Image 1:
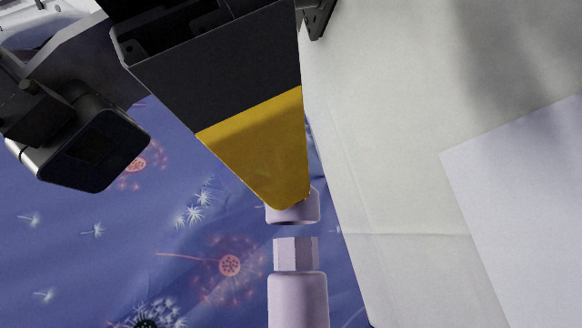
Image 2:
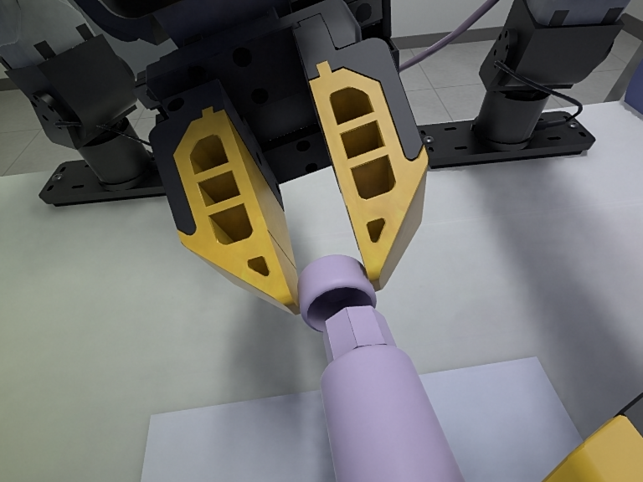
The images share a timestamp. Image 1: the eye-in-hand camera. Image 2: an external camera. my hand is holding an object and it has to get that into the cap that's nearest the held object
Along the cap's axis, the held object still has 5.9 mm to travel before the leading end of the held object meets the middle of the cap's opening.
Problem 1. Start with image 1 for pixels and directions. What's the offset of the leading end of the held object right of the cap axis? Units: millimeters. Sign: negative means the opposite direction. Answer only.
0.5
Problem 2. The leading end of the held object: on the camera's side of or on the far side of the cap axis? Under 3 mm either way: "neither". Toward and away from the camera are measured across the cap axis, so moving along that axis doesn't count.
neither
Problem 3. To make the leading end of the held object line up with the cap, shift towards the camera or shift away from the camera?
Away
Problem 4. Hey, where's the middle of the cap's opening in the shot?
x=293, y=223
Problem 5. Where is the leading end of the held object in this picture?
x=295, y=238
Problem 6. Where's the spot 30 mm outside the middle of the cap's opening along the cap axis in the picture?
x=296, y=306
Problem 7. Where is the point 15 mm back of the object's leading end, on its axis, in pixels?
x=297, y=280
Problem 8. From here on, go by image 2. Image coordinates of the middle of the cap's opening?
x=340, y=311
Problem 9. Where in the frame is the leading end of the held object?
x=353, y=327
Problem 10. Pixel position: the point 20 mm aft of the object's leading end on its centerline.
x=376, y=402
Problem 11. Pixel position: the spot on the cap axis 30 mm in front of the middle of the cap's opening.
x=369, y=425
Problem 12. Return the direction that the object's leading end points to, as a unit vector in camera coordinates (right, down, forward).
[-0.17, -0.58, 0.79]
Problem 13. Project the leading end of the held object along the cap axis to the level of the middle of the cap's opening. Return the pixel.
x=348, y=310
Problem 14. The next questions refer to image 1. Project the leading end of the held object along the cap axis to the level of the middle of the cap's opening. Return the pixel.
x=294, y=222
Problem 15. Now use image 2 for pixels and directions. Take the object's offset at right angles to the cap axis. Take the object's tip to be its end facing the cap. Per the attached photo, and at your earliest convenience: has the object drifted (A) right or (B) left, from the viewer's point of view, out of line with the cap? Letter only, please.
A
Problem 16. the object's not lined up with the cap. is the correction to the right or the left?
to the left
